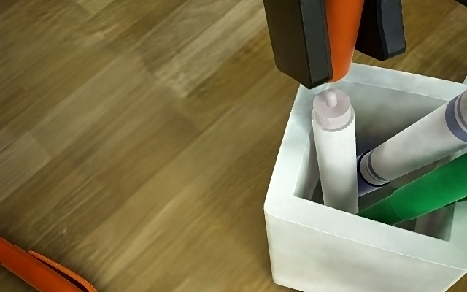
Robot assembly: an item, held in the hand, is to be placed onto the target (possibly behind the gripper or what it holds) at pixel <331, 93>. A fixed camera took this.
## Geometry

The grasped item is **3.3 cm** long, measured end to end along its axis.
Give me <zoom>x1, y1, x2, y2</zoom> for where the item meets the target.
<zoom>230, 0, 400, 170</zoom>
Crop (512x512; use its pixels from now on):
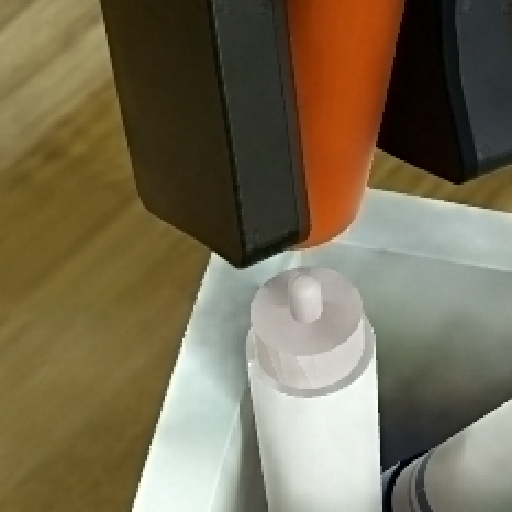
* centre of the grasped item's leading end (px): (280, 188)
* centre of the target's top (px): (305, 281)
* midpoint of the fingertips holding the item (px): (329, 173)
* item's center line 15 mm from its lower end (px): (299, 76)
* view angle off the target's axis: 33 deg
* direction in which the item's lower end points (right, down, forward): [0.03, 0.53, 0.85]
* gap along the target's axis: 16 mm
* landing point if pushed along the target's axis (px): (274, 276)
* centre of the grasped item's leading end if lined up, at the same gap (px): (315, 193)

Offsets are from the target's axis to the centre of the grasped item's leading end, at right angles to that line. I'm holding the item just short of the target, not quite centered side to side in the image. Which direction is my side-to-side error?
Leftward.

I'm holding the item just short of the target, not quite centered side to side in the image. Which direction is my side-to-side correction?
Rightward.

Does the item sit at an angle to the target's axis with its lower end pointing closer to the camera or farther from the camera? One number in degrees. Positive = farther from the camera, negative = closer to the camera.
-5

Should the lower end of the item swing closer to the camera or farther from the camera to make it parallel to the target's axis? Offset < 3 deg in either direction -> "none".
farther

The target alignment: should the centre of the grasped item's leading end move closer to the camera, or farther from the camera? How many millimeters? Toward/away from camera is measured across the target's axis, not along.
0 mm
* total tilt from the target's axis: 6 deg
